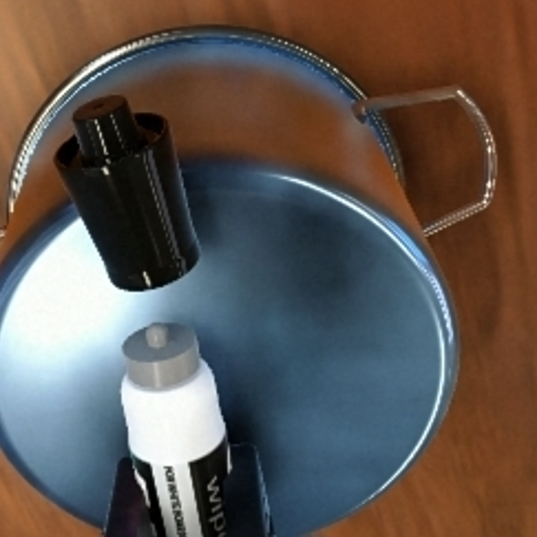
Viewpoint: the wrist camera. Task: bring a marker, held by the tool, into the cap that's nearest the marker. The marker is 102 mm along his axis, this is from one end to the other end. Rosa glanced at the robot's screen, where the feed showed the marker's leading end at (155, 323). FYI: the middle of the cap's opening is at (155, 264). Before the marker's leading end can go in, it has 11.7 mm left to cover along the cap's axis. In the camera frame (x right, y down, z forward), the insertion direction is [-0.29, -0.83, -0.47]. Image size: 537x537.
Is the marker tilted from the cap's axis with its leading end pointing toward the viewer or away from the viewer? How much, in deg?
4° away
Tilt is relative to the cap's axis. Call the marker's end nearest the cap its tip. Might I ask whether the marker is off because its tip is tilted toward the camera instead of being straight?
No
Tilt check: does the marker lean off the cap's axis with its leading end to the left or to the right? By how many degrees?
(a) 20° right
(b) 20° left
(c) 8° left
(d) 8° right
d
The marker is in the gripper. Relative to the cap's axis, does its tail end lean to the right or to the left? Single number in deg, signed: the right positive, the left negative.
-8
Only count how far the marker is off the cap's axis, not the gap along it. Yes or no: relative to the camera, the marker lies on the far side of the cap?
Yes
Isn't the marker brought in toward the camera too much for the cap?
No
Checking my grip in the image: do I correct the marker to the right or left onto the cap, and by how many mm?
Right, 3.3 mm
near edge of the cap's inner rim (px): (162, 285)
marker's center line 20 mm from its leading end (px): (174, 420)
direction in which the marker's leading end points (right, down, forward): [-0.17, -0.90, -0.40]
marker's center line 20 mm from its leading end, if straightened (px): (188, 412)
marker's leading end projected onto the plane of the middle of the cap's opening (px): (134, 266)
